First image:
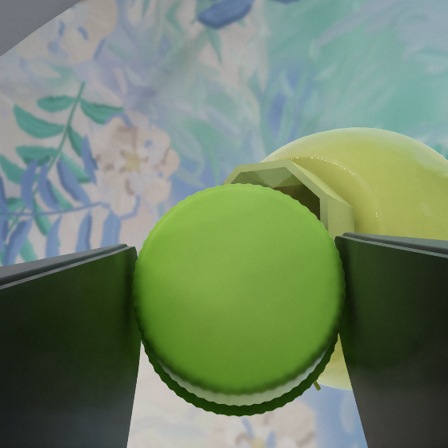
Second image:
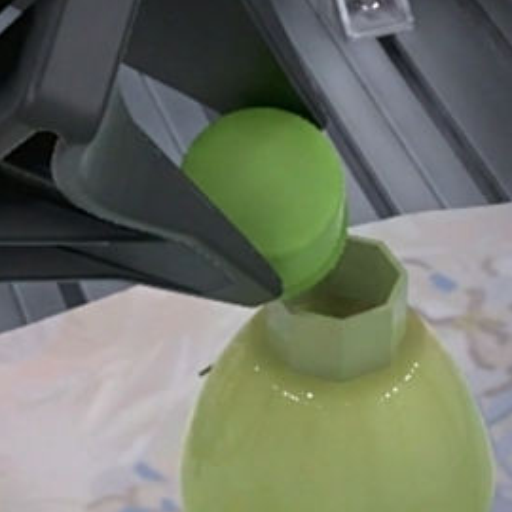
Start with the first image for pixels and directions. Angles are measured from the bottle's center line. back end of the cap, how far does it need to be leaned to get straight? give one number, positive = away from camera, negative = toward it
+24.3°
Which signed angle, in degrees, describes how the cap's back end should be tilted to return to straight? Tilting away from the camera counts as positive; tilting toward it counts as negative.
+24.3°
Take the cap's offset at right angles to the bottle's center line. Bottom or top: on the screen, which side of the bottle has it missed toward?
bottom
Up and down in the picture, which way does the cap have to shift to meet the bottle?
Up
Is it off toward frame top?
No
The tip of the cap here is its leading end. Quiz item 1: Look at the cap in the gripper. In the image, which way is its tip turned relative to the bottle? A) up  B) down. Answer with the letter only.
B
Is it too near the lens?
Yes
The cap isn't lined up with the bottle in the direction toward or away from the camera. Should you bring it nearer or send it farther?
Farther
